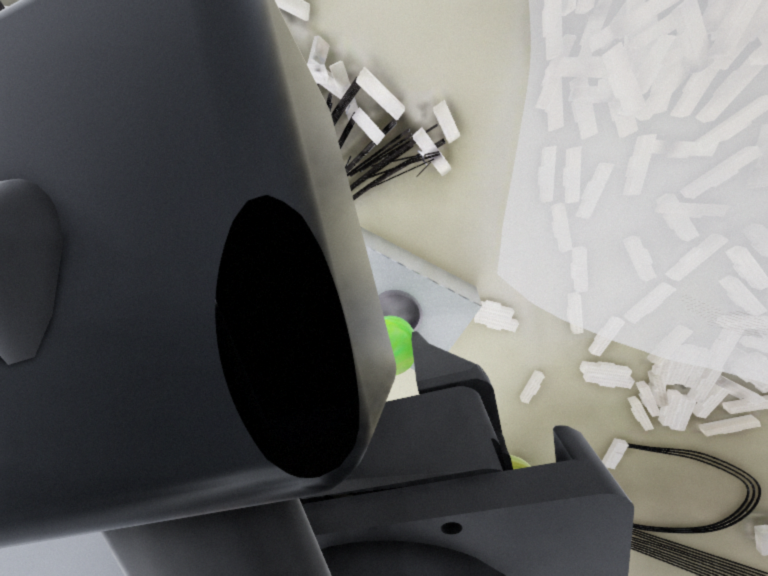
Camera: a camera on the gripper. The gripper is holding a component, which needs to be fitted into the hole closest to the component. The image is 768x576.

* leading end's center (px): [390, 338]
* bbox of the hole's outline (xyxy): [373, 292, 419, 334]
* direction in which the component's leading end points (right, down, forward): [0.07, -0.24, 0.97]
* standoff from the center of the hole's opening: 17.0 mm
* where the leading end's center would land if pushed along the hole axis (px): [395, 324]
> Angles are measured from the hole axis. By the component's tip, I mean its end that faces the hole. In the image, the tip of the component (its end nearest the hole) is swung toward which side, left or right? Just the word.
left
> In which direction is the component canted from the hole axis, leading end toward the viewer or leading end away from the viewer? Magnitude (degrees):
away, 10°
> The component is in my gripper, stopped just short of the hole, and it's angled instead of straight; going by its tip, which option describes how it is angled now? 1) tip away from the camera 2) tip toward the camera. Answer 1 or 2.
1
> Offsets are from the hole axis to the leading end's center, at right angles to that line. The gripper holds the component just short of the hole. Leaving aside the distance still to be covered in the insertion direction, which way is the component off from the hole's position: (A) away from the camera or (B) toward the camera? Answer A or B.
A
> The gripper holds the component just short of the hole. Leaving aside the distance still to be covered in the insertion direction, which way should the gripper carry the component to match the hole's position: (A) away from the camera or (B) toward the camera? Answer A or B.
B
